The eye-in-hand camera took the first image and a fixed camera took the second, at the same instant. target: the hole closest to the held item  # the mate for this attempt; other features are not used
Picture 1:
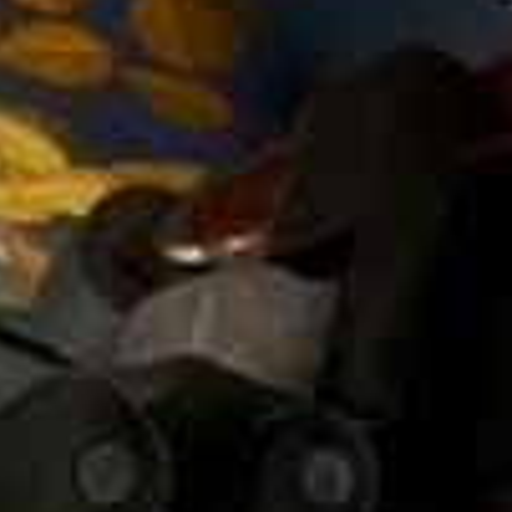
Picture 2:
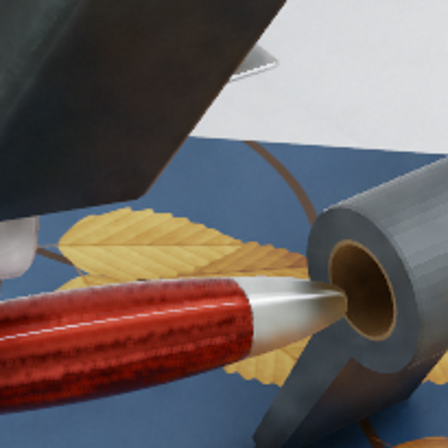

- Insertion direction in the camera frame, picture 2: [0.79, -0.35, 0.50]
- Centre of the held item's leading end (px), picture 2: (340, 301)
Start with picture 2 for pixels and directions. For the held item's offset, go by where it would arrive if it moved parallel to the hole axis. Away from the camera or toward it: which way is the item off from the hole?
away
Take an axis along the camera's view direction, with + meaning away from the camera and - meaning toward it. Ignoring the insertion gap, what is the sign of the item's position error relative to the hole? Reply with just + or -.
+
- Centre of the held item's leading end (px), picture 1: (168, 242)
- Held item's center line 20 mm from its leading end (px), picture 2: (198, 325)
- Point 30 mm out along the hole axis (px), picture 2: (165, 377)
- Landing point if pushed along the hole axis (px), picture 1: (163, 248)
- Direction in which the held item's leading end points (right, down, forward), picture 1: [-0.48, 0.26, 0.84]
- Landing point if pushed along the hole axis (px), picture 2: (354, 295)
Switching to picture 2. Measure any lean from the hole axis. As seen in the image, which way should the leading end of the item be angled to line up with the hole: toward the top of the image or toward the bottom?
top
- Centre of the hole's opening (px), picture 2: (362, 290)
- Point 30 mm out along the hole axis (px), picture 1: (230, 169)
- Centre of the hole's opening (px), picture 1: (152, 253)
